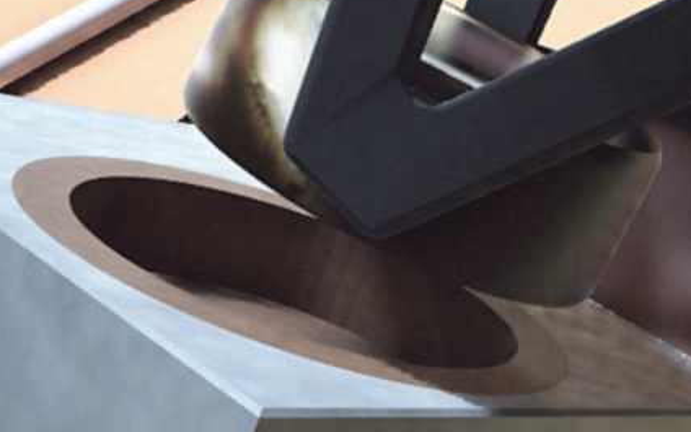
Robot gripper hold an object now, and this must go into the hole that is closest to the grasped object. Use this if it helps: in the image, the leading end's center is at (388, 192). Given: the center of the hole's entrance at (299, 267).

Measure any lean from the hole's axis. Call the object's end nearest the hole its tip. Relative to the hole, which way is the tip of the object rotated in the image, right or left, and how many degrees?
Left, 7 degrees

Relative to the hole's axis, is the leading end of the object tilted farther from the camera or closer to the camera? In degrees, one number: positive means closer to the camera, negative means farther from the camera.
-2

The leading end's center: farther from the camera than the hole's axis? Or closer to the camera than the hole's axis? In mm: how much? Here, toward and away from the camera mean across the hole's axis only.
Farther, 4 mm

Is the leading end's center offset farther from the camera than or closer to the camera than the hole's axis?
Farther
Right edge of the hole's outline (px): (518, 345)
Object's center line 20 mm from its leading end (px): (465, 43)
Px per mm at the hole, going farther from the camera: 2.1
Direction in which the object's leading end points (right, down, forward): [-0.47, 0.87, 0.15]
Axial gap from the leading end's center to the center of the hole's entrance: 11 mm
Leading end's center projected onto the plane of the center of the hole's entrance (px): (356, 279)
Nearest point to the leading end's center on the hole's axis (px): (332, 178)
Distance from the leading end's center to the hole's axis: 8 mm
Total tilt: 7 degrees
